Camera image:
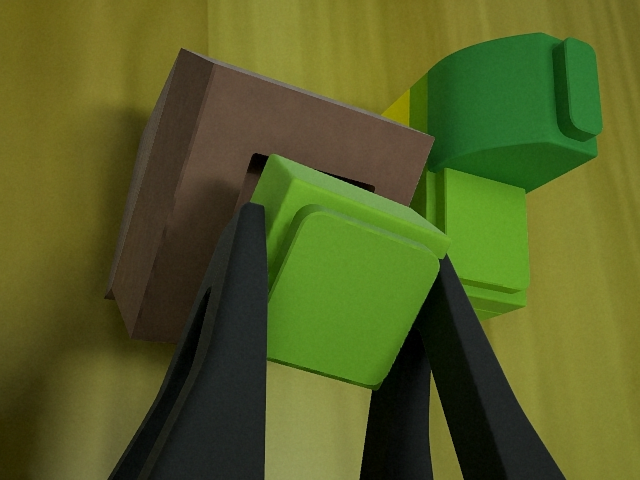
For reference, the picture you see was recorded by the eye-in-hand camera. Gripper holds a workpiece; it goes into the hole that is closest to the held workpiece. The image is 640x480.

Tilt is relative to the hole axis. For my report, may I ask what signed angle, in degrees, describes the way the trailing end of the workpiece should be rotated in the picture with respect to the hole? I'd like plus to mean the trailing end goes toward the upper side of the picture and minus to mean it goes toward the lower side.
-2°
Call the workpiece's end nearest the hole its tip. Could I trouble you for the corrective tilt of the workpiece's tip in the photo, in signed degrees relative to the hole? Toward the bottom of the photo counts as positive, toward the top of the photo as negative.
-2°
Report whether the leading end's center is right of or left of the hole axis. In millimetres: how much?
5.6 mm left
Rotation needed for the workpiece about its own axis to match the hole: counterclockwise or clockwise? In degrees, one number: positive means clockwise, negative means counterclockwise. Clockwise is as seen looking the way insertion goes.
-5
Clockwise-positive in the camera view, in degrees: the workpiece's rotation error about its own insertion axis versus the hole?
5°
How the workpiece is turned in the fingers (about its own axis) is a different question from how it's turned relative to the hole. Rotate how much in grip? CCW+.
+6°
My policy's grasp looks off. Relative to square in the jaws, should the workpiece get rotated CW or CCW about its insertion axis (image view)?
CCW
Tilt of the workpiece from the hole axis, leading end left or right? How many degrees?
9 degrees right
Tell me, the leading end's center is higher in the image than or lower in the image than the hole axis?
higher
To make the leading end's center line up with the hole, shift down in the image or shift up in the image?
down
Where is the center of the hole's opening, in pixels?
(294,236)
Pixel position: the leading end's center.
(311,254)
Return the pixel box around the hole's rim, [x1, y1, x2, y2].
[208, 152, 376, 309]
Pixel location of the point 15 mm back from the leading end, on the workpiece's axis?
(332,283)
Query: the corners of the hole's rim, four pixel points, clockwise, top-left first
(253,152), (376,186), (330,309), (208,288)
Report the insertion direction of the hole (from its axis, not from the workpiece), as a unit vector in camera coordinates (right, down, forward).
[-0.40, -0.35, 0.85]
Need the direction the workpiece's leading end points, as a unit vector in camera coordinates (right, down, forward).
[-0.26, -0.33, 0.91]
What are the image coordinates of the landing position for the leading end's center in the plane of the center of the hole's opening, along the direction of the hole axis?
(271,217)
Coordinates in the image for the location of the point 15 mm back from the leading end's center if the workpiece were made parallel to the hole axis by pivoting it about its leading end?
(345,285)
